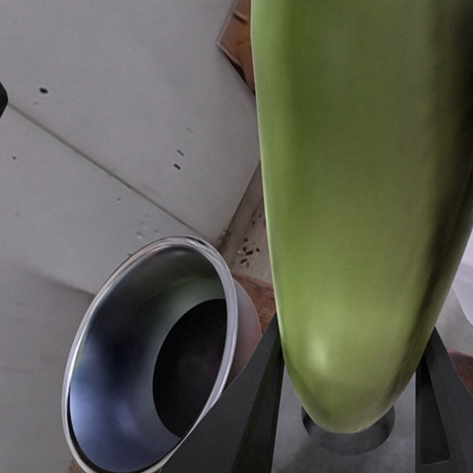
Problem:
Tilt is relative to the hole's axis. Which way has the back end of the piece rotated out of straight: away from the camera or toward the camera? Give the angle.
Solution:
Toward the camera, 2°
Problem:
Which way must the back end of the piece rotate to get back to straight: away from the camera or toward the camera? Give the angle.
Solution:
Away from the camera, 2°
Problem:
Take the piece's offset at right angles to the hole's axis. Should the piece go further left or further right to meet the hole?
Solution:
right
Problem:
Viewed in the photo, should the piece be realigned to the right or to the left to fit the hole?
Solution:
Right
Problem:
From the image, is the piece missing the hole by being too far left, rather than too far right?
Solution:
Yes
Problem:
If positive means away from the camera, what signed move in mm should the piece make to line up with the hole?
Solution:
+1.1 mm
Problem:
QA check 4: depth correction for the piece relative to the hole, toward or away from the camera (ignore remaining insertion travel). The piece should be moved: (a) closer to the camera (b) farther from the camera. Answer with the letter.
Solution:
b
